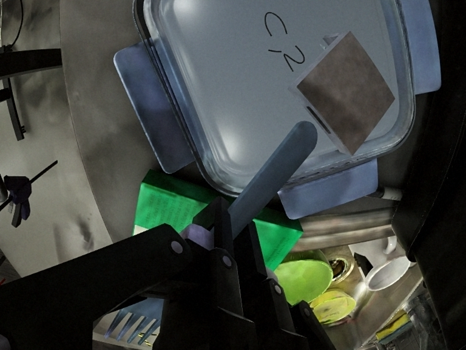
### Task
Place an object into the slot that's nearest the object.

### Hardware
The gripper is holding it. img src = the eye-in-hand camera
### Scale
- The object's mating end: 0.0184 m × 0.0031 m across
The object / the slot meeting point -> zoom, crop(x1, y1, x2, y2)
crop(200, 80, 350, 230)
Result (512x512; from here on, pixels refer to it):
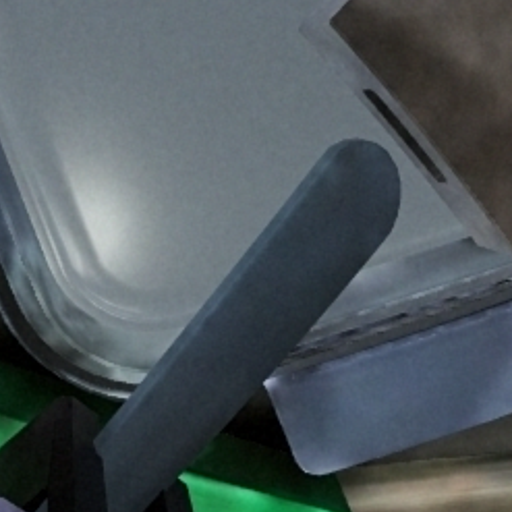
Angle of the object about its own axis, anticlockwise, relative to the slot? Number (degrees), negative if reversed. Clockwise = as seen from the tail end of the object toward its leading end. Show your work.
Across its leading end, its midline runs from (373, 132) to (402, 180)
Matched to the slot, that would run from (366, 131) to (409, 181)
So it's rolled about 18° clockwise
So: -18
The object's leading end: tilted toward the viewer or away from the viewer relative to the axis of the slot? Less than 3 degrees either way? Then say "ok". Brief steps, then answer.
If it were straight, the object would be seen about 72° from end-on
It's seen about 68° from end-on
Its tail end leans 72 - 68 = 4° toward the viewer, so its leading end points away from the viewer
So: Away
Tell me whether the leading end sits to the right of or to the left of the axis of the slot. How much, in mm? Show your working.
Leading end at (388, 156), slot at (406, 137)
Gap along the axis ≈ 4.2 mm
Pushed straight in, it lands at (405, 137)
Its miss has a component of 1.2 px to the left
Scale that way ≈ 6.78 px/mm
Offset = 1.2 / 6.78 = 0.2 mm
So: 0.2 mm left
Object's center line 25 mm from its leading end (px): (283, 284)
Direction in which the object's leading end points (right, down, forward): [0.65, -0.76, -0.01]
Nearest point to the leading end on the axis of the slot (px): (389, 157)
